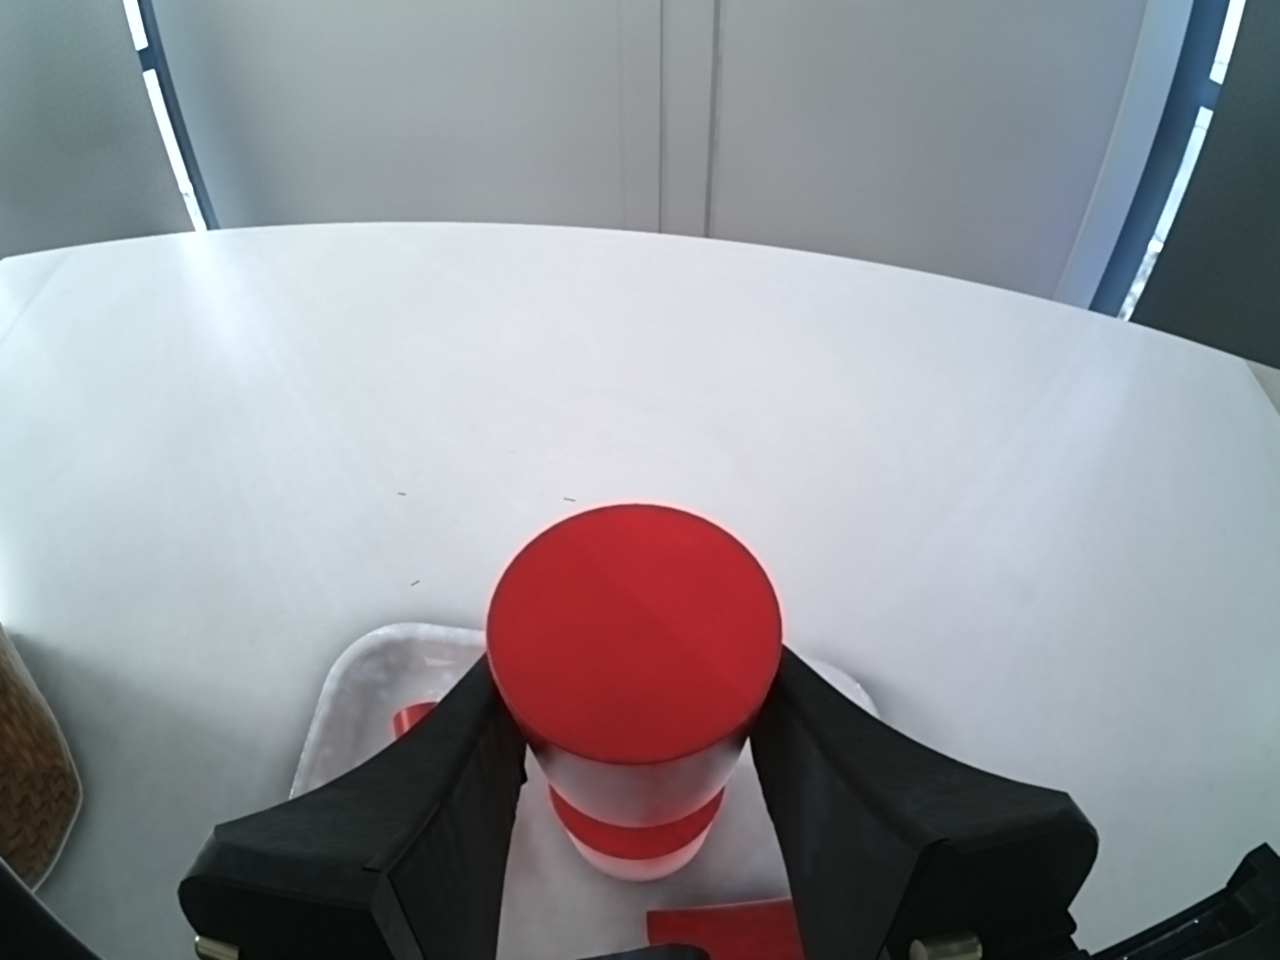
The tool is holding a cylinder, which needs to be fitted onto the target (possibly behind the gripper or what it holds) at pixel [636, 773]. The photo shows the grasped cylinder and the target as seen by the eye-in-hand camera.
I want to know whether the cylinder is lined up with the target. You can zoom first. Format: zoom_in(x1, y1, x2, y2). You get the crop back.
zoom_in(490, 610, 840, 960)
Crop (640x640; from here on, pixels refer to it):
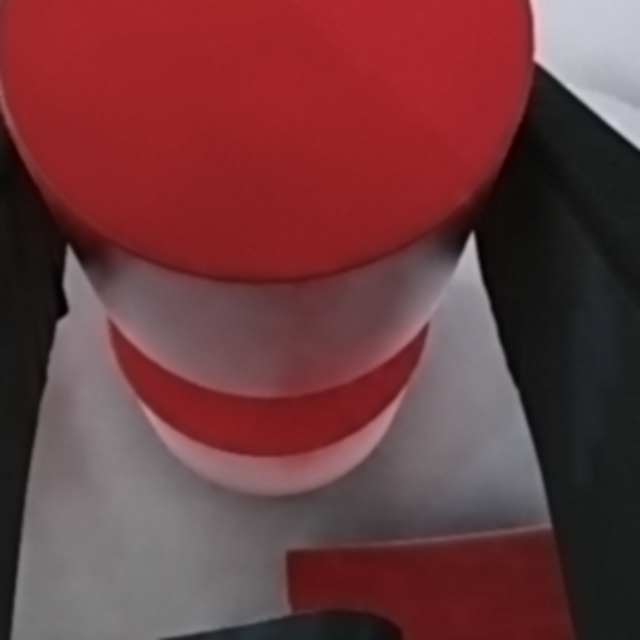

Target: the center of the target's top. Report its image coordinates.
(267, 298)

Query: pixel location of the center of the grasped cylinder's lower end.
(270, 212)

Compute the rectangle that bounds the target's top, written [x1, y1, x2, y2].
[106, 151, 430, 454]

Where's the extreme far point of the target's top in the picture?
(262, 151)

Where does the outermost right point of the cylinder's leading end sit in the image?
(461, 202)

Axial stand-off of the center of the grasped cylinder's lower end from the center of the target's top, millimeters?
28 mm

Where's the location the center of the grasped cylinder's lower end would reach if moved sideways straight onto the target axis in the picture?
(264, 233)

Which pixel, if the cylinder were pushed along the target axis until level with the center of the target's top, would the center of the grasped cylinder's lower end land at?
(272, 280)

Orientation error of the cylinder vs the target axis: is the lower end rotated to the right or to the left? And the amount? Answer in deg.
0.2° right

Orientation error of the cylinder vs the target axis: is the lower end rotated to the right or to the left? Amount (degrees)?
0.2° right

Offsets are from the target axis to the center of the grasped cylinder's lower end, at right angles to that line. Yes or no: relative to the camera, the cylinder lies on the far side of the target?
Yes

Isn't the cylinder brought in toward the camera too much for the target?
No

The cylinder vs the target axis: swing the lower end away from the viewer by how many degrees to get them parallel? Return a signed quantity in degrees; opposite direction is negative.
-0.8

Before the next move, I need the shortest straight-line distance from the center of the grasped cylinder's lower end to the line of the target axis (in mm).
3
